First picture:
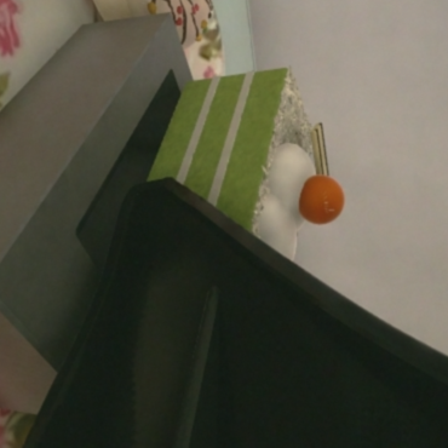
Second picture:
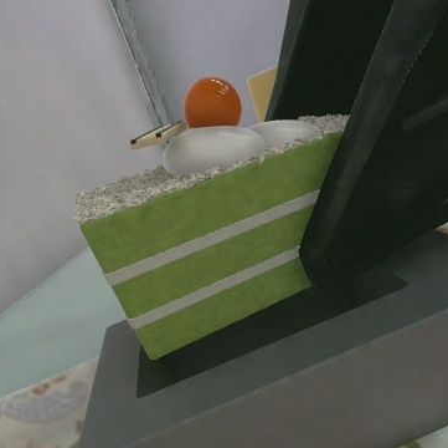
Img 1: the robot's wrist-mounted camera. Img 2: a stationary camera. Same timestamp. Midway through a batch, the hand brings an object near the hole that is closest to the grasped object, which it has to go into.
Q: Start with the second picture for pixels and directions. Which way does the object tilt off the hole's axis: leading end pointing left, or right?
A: left
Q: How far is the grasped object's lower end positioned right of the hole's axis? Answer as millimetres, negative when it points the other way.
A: 1.3
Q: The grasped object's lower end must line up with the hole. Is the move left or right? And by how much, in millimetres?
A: left, 1.3 mm
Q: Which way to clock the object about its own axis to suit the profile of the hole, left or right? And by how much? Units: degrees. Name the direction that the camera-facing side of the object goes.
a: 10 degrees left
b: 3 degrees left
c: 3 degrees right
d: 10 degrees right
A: a
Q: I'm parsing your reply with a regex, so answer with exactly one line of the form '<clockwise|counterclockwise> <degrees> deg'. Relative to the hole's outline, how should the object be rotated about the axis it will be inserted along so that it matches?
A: clockwise 10 deg
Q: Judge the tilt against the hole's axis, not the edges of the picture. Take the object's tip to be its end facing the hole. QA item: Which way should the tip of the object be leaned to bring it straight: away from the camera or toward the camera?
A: The tip should be leaned 4° toward the camera.
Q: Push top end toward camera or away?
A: away
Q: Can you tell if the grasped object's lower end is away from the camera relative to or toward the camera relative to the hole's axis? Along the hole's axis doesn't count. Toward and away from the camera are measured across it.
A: away
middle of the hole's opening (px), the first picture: [152, 178]
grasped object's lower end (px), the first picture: [175, 195]
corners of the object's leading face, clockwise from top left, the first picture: [185, 79], [220, 141], [162, 327], [105, 278]
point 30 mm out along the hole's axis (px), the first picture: [256, 176]
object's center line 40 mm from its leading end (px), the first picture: [317, 194]
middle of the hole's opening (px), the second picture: [257, 309]
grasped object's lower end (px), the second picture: [252, 280]
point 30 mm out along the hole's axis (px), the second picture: [218, 198]
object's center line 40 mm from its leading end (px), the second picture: [210, 114]
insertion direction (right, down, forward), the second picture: [0.32, 0.83, 0.46]
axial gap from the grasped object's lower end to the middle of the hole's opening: 6.0 mm
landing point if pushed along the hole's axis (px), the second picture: [259, 299]
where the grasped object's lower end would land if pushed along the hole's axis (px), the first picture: [155, 196]
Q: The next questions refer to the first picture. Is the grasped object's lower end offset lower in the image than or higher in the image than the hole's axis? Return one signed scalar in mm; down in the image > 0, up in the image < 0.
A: 4.8
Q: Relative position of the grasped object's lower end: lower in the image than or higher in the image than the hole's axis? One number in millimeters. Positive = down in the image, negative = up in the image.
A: 4.8
